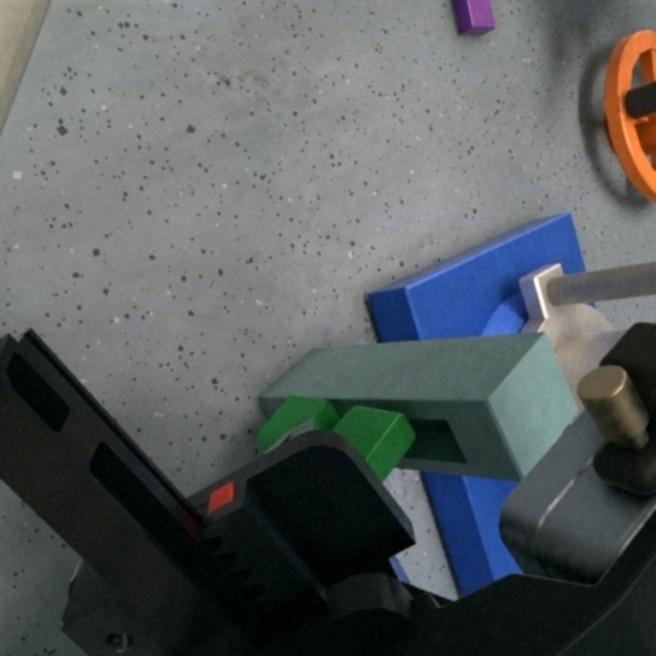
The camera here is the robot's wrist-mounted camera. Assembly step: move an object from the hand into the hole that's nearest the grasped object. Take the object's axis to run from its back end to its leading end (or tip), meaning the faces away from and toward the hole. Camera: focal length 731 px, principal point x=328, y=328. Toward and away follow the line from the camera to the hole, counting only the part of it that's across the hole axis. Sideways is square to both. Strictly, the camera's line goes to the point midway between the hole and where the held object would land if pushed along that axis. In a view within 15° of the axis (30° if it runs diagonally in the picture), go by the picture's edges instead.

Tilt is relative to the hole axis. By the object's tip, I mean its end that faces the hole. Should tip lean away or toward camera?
away

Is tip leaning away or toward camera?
toward

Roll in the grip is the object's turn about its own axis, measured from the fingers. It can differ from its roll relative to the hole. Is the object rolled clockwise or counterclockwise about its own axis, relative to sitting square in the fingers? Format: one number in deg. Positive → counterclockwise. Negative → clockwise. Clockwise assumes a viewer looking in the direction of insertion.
-6

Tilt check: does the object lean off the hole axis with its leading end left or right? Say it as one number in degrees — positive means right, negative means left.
-6

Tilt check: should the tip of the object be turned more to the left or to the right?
right

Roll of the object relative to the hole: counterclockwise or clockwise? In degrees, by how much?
6° clockwise
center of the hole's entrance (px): x=388, y=437
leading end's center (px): x=350, y=412
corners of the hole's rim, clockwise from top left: x=320, y=414, x=446, y=419, x=468, y=463, x=341, y=451
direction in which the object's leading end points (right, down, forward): [0.59, -0.66, 0.47]
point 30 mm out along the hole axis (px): x=323, y=506
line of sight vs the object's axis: 66°
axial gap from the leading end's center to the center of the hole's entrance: 2 mm
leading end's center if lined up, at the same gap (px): x=383, y=442
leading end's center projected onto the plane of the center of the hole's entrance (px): x=355, y=407
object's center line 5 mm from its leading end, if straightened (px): x=340, y=423
